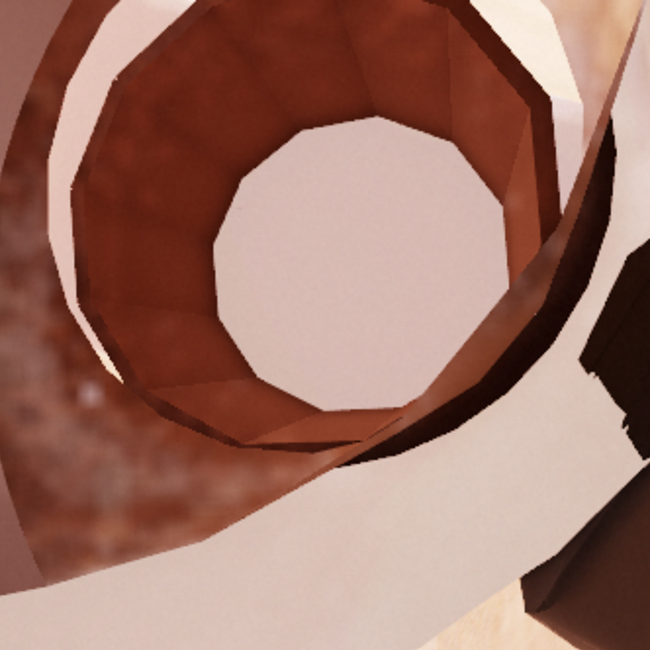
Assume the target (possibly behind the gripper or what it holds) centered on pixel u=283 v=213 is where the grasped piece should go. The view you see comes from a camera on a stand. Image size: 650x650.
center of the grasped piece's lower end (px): (276, 181)
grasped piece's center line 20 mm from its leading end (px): (154, 97)
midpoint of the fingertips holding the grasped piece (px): (44, 314)
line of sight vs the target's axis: 19°
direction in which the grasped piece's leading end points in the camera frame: [0.38, -0.04, 0.92]
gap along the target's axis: 2 mm
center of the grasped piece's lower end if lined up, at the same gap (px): (276, 208)
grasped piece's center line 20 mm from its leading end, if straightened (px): (165, 82)
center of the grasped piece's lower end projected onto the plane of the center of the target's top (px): (282, 187)
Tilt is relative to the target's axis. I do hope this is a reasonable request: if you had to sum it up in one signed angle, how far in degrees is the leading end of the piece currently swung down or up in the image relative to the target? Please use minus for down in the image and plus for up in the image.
+2°
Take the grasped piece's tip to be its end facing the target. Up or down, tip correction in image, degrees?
Down 2°
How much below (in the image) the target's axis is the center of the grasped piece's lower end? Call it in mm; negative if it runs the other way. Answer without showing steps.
-2
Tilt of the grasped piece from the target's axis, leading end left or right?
right
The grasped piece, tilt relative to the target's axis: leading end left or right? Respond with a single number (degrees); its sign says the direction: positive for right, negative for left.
2
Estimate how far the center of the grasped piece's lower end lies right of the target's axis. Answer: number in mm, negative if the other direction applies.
0
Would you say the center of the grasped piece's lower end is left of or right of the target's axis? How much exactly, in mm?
0 mm
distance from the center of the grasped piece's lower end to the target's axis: 2 mm
